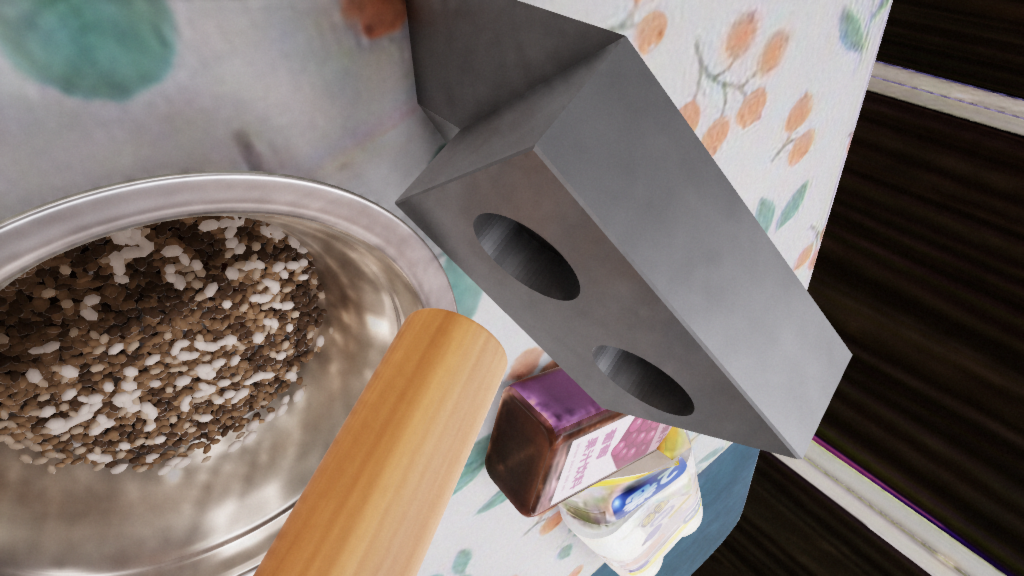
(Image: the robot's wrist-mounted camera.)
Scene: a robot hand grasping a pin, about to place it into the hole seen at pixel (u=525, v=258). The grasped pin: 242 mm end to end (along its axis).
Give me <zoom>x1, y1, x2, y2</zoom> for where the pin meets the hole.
<zoom>200, 16, 760, 576</zoom>
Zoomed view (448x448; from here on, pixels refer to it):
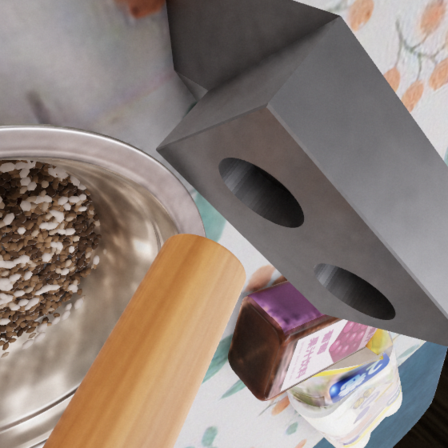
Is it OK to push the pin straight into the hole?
No. Tilt the pin's back end 9 degrees left and 19 degrees away from the camera, pivoting on its leading end. Shift the pin 0.7 mm right and 18.7 mm toward the camera. Then slide it straight in.
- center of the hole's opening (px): [260, 194]
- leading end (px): [205, 261]
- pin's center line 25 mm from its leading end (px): [168, 334]
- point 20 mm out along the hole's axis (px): [217, 250]
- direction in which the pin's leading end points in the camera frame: [0.34, -0.72, 0.61]
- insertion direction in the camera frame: [0.57, -0.75, 0.34]
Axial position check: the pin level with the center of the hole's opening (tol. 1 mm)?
no
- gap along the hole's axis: 20.1 mm
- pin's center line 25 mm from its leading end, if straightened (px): [151, 331]
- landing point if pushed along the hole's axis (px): [244, 211]
